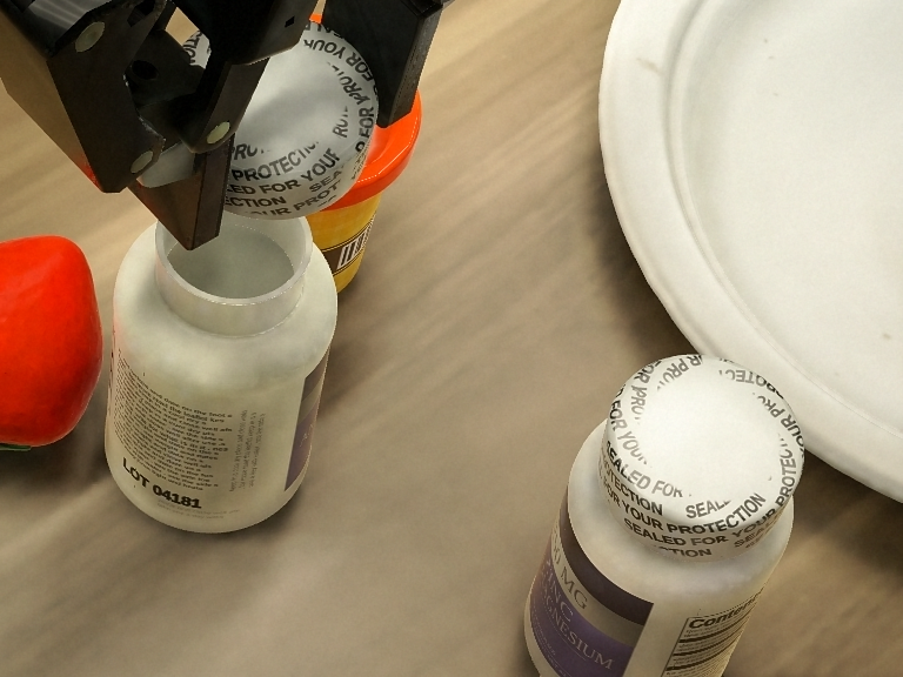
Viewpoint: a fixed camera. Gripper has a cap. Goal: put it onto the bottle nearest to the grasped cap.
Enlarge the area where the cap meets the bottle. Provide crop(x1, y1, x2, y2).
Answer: crop(20, 0, 470, 450)
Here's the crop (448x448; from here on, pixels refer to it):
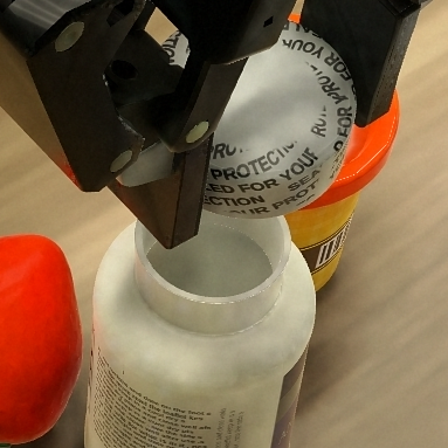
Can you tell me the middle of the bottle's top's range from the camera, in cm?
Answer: 56.0 cm
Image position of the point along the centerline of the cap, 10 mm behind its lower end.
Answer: [250, 110]
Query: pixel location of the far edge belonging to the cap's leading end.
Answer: [256, 62]
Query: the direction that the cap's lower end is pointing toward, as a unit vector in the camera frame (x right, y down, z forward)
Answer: [-0.14, 0.52, 0.84]
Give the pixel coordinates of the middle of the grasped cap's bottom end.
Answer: [246, 141]
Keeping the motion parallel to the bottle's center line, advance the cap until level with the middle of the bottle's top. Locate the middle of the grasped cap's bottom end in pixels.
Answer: [232, 234]
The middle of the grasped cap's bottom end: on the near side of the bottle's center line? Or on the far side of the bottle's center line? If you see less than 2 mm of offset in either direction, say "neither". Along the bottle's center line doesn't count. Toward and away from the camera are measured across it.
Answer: neither
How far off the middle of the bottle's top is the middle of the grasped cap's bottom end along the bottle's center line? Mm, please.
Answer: 31.2 mm
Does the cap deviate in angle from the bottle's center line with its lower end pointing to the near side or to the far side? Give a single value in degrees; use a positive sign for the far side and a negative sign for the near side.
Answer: +2
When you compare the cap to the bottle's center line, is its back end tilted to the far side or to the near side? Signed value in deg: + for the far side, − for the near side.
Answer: -2
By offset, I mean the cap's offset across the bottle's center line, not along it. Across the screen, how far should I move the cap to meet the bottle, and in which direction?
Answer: 3.7 mm to the left
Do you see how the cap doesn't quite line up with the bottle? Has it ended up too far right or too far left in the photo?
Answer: It's ended up too far right.
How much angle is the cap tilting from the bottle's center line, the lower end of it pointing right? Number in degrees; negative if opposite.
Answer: 0
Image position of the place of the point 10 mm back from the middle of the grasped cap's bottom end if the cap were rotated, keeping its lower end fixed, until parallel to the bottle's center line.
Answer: [250, 109]
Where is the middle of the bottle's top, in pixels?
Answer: [213, 238]
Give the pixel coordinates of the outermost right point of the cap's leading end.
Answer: [344, 155]
